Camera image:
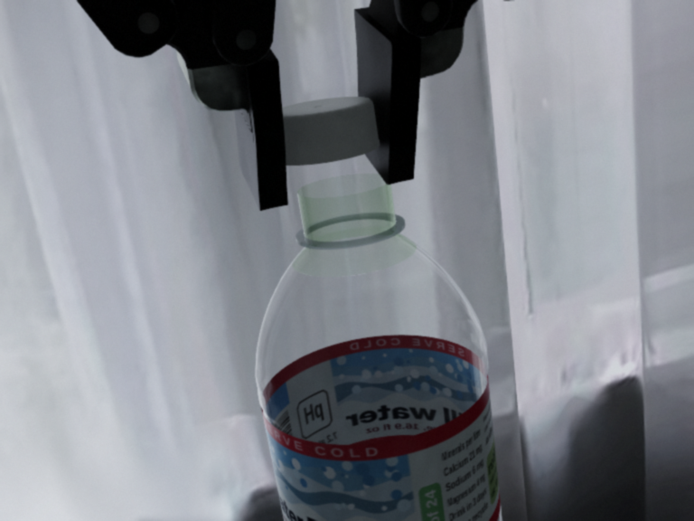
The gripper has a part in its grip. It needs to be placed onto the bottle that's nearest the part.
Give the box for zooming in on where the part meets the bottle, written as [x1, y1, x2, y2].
[180, 60, 420, 300]
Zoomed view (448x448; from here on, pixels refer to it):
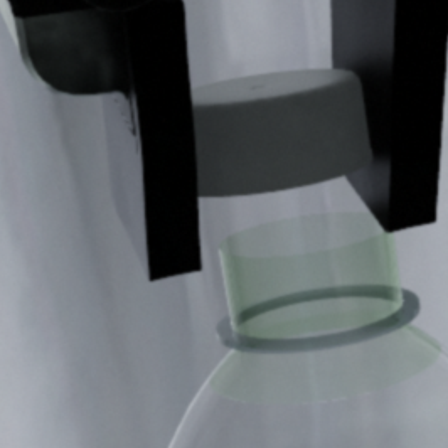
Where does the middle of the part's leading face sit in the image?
(270, 171)
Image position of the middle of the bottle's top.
(316, 311)
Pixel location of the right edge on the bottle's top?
(419, 296)
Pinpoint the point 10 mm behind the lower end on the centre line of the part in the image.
(259, 95)
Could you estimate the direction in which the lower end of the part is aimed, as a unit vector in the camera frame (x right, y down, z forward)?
[0.14, 0.94, 0.32]
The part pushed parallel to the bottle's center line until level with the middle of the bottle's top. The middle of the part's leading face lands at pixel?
(292, 317)
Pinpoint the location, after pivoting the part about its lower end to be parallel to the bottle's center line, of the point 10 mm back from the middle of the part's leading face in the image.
(259, 95)
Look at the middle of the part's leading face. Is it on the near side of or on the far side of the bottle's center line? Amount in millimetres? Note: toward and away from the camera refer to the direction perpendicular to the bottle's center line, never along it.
1 mm to the near side
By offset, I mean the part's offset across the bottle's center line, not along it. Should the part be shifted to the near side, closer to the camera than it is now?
No
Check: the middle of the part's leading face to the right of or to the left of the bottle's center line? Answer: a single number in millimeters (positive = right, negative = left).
-3
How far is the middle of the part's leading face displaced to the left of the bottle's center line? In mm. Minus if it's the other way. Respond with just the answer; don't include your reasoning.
3
